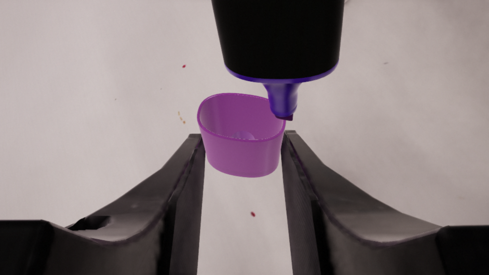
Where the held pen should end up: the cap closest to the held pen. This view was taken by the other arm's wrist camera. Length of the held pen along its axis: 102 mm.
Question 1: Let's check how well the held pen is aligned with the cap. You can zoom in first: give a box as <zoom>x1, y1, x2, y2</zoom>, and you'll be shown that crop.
<zoom>180, 0, 450, 270</zoom>
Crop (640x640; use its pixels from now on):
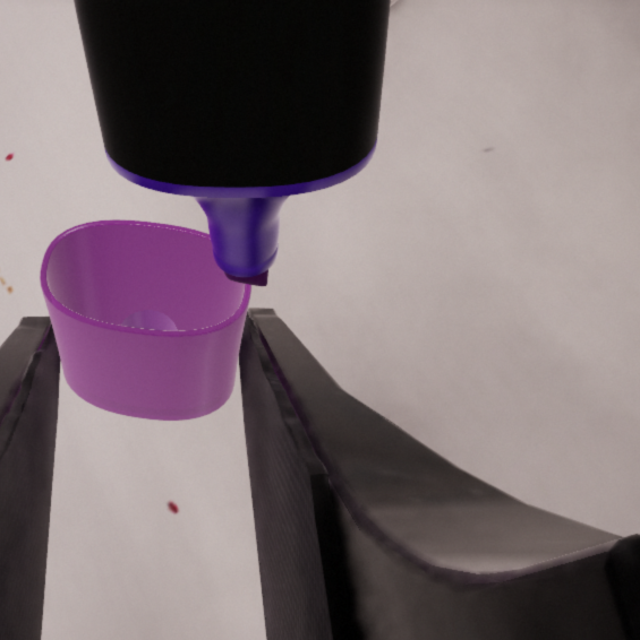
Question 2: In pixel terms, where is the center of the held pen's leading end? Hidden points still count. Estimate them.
[248, 283]
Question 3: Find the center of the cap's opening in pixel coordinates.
[145, 275]
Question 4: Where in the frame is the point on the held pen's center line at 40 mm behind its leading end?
[233, 25]
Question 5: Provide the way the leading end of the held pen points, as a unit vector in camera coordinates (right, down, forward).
[0.11, 0.55, 0.83]
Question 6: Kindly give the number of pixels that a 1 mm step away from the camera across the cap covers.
6.9
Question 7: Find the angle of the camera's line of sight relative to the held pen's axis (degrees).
36°
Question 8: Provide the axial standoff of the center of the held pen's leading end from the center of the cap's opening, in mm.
2.5 mm
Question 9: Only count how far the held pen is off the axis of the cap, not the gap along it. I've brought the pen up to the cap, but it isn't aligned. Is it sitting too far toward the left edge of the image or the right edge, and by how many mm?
The right edge, 12.9 mm
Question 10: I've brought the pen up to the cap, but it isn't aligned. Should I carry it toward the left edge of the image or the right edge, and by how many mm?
The left edge, 12.9 mm
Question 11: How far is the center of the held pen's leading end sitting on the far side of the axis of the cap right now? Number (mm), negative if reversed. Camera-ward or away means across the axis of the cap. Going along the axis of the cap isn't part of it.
-1.8
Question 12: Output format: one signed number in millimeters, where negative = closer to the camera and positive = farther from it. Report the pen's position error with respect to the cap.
-1.8
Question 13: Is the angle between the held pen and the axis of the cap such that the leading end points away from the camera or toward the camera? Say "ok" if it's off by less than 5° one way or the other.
toward
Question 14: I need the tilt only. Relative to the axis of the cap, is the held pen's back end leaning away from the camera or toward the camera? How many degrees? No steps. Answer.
away, 7°
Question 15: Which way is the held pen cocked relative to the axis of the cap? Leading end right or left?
right
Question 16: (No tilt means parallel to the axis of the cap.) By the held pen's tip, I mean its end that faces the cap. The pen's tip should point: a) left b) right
a
